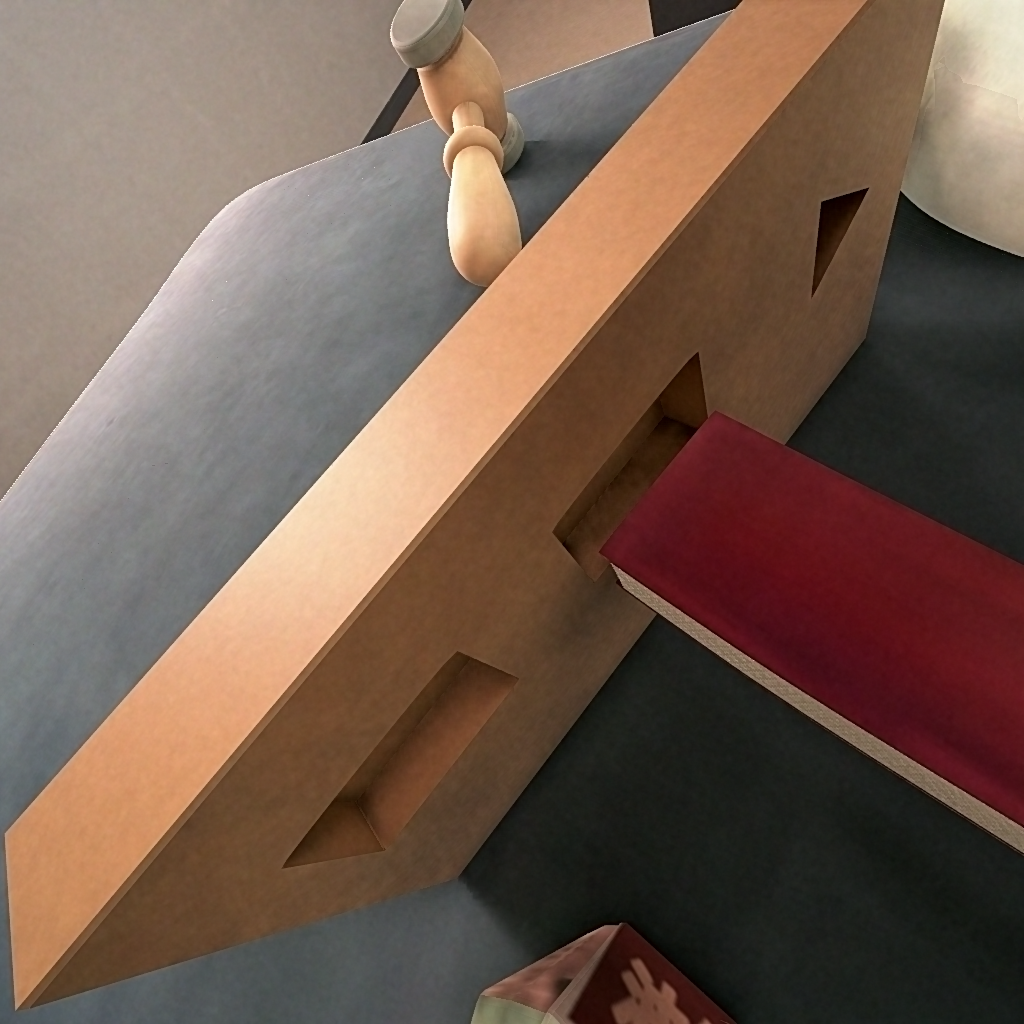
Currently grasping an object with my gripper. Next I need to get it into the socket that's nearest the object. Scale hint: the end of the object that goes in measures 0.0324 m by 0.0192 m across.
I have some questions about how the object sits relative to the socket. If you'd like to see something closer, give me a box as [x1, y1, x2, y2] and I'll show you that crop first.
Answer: [504, 260, 1024, 780]
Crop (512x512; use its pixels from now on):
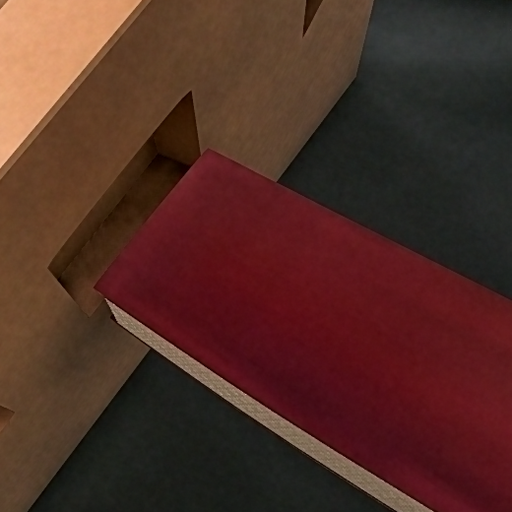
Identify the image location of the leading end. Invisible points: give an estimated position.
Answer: [155, 238]
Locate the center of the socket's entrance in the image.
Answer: [135, 212]
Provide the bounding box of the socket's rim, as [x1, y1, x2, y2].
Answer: [45, 85, 203, 318]
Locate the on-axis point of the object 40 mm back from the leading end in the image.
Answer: [391, 373]
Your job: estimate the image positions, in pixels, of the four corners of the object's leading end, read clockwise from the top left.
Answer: [206, 144], [206, 199], [111, 320], [91, 286]
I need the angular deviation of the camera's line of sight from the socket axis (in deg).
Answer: 64°
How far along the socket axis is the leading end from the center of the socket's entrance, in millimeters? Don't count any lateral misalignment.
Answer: 2.2 mm
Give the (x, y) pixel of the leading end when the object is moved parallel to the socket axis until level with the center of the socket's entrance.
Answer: [145, 233]
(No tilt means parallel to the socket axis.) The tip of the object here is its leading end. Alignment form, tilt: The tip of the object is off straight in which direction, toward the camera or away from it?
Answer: The tip is off straight by 4° toward the camera.
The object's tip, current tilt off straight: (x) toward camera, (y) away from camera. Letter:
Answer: x
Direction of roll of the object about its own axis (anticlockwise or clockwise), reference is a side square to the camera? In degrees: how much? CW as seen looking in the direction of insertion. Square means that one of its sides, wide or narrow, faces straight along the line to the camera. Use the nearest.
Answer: Clockwise, 19°
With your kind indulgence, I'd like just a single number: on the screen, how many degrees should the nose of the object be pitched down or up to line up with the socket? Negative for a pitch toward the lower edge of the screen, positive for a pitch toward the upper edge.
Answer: -2°
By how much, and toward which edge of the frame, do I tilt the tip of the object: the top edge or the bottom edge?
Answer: 2° toward the bottom edge
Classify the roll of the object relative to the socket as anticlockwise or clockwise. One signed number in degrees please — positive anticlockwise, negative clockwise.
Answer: -1
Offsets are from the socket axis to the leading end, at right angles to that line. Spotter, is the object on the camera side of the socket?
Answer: No
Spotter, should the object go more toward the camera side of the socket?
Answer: Yes
